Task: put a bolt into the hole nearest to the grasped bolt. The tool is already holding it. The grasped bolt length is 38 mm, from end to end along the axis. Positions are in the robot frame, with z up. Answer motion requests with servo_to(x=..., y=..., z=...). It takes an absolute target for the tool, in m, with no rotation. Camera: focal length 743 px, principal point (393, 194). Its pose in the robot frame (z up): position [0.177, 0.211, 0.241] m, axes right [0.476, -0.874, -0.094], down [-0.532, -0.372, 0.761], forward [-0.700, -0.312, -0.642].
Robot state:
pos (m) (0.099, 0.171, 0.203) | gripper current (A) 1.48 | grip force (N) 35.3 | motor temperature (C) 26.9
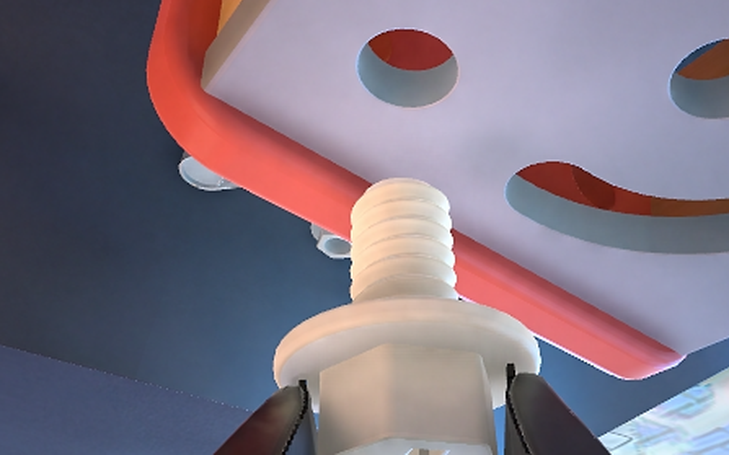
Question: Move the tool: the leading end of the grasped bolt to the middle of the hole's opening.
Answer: servo_to(x=0.106, y=0.176, z=0.184)
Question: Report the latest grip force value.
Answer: 35.3 N
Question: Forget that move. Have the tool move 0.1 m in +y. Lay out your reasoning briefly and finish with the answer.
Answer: Now at (0.099, 0.171, 0.203)
Move by (0.000, 0.100, 0.000)
x: 0.099 + 0.000 = 0.099
y: 0.171 + 0.100 = 0.271
z: 0.203 + 0.000 = 0.203
Final answer: servo_to(x=0.099, y=0.271, z=0.203)
